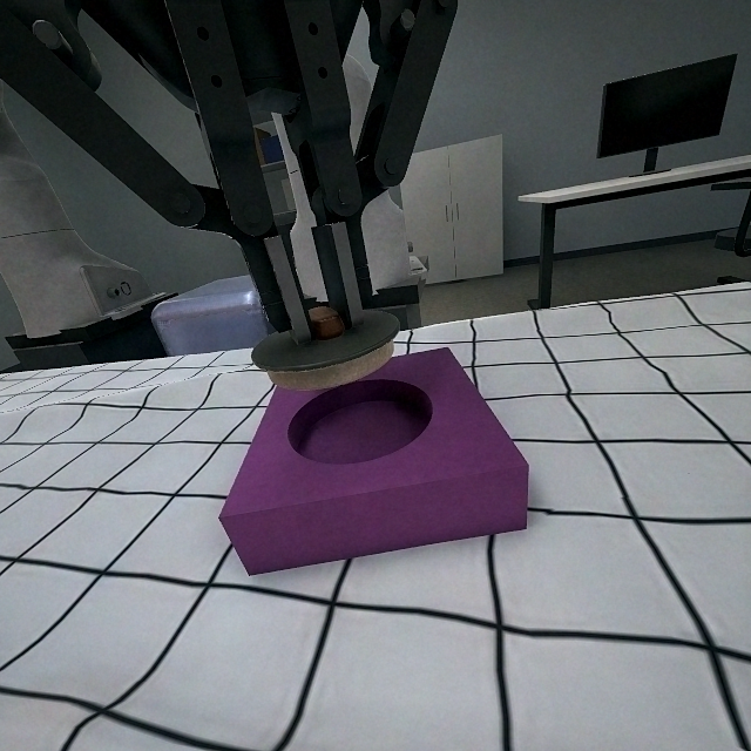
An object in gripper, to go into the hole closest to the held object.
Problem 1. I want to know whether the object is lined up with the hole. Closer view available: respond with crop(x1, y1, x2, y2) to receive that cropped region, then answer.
crop(150, 220, 500, 570)
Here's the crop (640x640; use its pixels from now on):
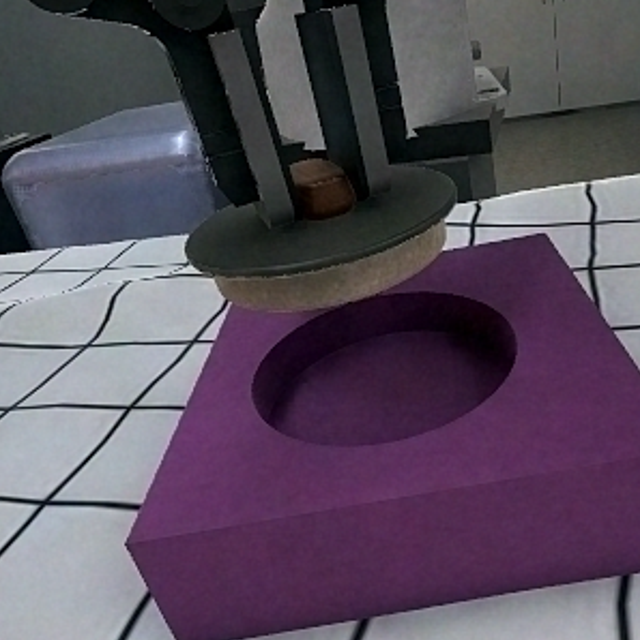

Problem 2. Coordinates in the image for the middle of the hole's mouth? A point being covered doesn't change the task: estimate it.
x=383, y=355

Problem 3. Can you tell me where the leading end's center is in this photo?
x=333, y=256

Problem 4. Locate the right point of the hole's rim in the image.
x=510, y=324

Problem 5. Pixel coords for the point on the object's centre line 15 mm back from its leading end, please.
x=317, y=194

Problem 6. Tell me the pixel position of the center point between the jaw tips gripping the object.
x=312, y=169

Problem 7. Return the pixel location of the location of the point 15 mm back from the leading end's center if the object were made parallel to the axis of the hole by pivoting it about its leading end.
x=318, y=194

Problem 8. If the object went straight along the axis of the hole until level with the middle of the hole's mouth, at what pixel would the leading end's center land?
x=353, y=338

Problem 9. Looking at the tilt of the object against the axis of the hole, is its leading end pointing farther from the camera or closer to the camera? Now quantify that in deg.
0 degrees

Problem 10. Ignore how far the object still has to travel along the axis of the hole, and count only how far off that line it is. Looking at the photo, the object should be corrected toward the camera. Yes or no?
Yes

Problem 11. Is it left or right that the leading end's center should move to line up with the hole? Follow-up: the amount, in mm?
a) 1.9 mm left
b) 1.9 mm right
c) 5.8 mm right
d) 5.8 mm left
c

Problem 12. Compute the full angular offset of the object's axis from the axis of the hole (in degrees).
1
